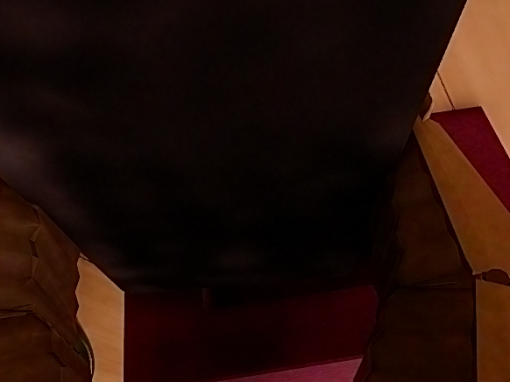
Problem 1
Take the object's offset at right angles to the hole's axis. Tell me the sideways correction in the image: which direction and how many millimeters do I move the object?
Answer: Right, 20 mm
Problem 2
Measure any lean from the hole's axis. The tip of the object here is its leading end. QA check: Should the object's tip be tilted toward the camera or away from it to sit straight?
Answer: The tip should be tilted 11° toward the camera.
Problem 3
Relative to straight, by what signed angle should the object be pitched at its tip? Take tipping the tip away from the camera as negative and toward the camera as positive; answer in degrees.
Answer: +11°
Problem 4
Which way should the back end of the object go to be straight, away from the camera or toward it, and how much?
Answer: Away from the camera, 11 degrees.
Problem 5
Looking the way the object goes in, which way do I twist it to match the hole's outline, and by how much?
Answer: Counterclockwise, 4°
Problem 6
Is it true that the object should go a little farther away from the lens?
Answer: Yes
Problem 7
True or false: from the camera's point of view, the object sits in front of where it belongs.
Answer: True
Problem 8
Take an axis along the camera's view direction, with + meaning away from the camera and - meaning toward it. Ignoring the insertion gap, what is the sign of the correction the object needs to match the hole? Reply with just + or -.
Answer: +
